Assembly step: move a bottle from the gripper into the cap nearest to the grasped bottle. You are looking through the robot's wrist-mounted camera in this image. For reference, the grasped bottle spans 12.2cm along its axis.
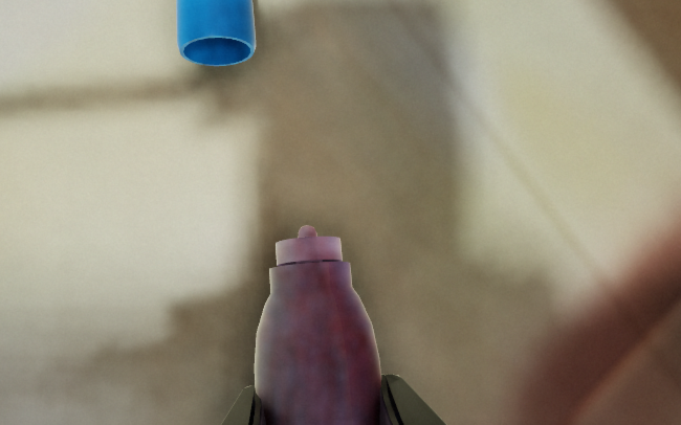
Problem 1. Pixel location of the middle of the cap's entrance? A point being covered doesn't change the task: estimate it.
(217, 52)
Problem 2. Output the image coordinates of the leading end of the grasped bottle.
(306, 225)
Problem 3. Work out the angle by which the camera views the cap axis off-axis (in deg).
67°
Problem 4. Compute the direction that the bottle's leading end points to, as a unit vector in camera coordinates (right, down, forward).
[-0.07, -0.96, 0.26]
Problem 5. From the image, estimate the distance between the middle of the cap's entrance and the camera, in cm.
11.1 cm
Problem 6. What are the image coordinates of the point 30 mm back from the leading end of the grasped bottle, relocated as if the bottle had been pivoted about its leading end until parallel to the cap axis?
(319, 385)
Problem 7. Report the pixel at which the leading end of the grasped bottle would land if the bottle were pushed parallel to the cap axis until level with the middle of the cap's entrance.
(292, 42)
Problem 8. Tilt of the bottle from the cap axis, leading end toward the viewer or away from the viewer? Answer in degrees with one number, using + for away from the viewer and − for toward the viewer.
6
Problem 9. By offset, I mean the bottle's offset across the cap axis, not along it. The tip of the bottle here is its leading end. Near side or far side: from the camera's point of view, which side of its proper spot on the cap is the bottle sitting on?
Near side
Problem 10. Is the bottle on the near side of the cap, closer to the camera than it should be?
Yes
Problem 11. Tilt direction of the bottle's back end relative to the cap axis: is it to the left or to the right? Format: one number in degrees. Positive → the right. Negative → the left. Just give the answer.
-1
